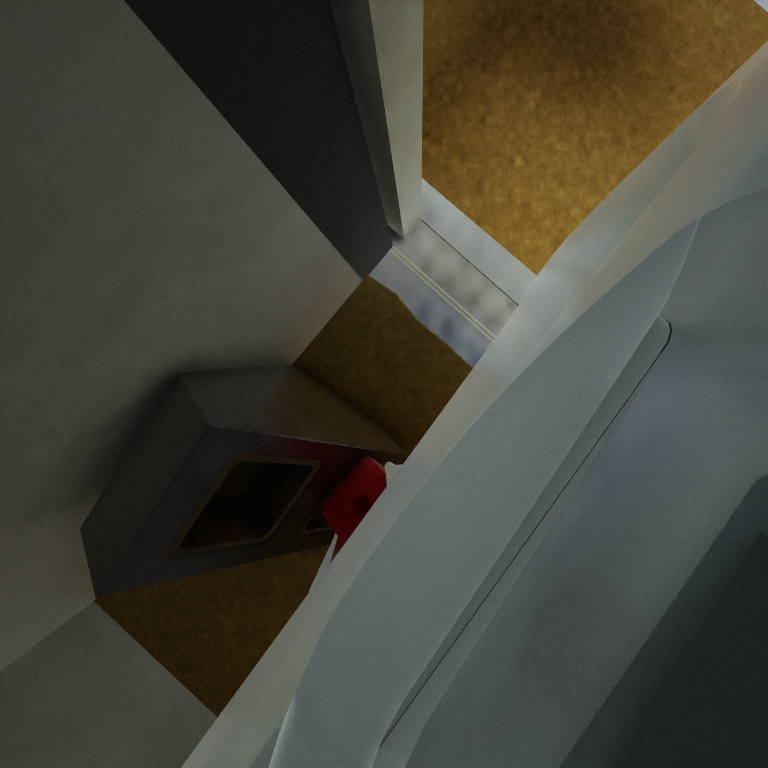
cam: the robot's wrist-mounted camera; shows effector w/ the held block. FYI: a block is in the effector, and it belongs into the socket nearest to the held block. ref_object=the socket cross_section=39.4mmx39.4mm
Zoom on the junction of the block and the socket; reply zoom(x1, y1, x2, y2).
zoom(260, 400, 430, 570)
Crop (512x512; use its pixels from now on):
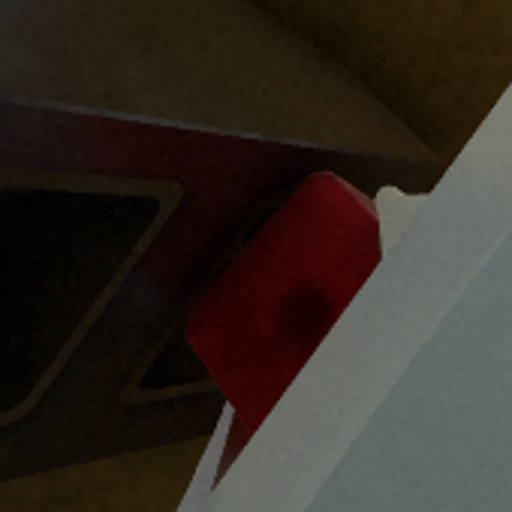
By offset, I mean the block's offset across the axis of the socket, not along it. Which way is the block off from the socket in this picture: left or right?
right
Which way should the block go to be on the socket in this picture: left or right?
left
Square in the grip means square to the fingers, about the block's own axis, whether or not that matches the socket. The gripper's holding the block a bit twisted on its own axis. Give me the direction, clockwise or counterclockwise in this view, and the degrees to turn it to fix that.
Counterclockwise, 6.1°
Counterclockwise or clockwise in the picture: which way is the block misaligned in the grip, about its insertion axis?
clockwise
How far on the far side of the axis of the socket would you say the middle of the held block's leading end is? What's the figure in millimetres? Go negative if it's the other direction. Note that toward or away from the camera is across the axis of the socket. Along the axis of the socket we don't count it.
-11.8
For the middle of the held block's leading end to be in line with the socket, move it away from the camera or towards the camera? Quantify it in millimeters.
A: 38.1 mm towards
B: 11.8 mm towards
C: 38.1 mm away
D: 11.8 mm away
D
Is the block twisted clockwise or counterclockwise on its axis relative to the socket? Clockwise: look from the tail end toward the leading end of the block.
Clockwise
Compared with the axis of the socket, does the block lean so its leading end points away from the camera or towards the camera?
Away
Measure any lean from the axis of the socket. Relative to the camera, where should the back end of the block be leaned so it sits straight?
Away from the camera
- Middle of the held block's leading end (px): (297, 268)
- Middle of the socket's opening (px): (270, 295)
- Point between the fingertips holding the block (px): (356, 318)
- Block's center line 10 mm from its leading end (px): (331, 308)
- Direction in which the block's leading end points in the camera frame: [-0.59, -0.46, 0.67]
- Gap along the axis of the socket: 5.0 mm
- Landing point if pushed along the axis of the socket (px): (280, 247)
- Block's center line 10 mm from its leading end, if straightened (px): (335, 311)
